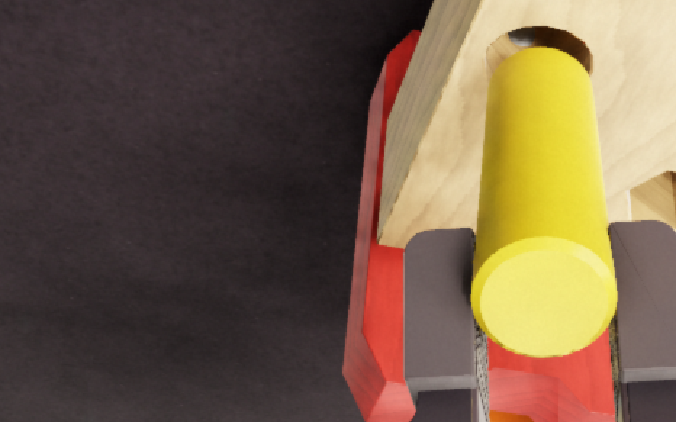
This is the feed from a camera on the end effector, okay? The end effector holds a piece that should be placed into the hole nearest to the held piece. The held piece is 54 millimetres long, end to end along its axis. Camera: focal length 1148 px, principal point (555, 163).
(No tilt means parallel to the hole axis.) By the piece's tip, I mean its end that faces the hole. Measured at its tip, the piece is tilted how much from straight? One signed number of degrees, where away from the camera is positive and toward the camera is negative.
+24°

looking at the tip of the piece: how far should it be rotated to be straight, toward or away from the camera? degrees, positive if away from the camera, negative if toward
-24°
